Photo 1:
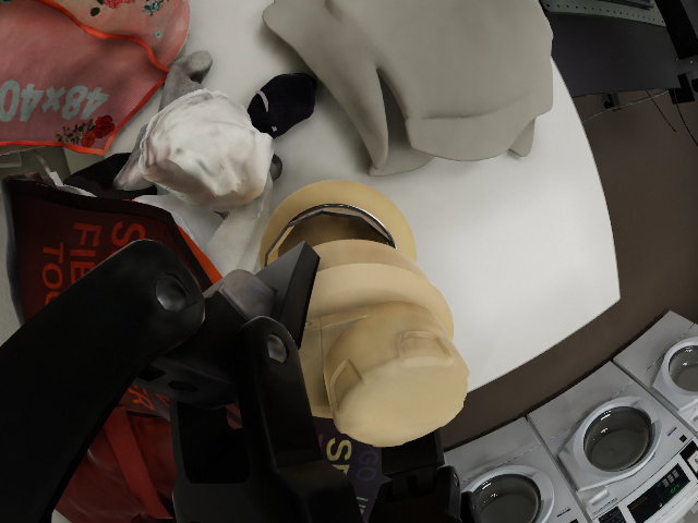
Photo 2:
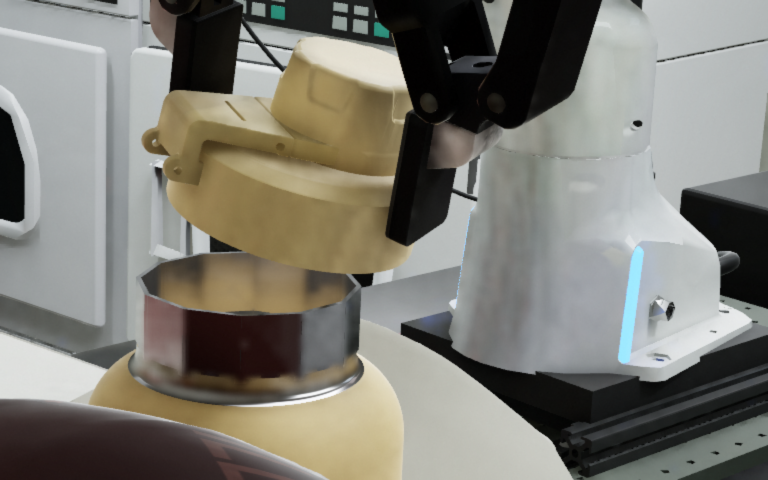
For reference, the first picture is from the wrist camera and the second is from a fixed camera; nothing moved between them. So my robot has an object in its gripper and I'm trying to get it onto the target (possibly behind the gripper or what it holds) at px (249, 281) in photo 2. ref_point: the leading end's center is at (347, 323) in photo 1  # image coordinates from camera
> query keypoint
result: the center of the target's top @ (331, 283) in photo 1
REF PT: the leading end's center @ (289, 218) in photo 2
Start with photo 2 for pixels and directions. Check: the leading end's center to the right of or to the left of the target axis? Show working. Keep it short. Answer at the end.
Leading end at (289, 218), target at (249, 281)
Gap along the axis ≈ 20.4 mm
Pushed straight on, it lands at (287, 289)
Its miss has a component of 38.2 px to the right
Scale that way ≈ 3.59 px/mm
Offset = 38.2 / 3.59 = 10.6 mm
So: right
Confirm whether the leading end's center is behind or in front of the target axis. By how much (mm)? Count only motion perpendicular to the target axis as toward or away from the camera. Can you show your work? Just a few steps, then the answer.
Photo 2: leading end at (289, 218), target at (249, 281)
Photo 1: leading end at (347, 323), target at (331, 283)
Let g be the gap along the axis, d the offset away from photo 2's camera, and s the offset to the right in photo 2
s ≈ 10.6 mm
In photo 2 it looks 17.7 mm out along the axis: 0.96 g + 0.29 d = 17.7
In photo 1 it looks 13.4 mm out along the axis: 0.32 g - 0.94 d + 0.1 s = 13.4
Solving: g = 20.3 mm, d = -6.2 mm
So: in front, 6.2 mm
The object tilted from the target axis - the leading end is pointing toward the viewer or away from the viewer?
away
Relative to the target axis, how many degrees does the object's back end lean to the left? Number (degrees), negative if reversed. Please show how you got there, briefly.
Leading end at (289, 218)
30 mm back along its center line: (317, 117)
If it were straight, that would be at (293, 111)
The difference has a component of 24.8 px to the right
At about 3.71 px/mm, that's 24.8 / 3.71 = 6.7 mm
Its back end leans asin(6.7 / 30) = 13° that way, so its leading end points to the left
So: -13
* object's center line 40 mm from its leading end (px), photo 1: (367, 404)
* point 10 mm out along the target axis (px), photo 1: (329, 290)
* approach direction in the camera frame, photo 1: [0.03, -0.24, 0.97]
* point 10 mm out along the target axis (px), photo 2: (250, 247)
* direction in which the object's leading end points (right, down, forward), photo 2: [-0.27, 0.90, 0.35]
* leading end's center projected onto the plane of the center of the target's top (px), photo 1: (349, 303)
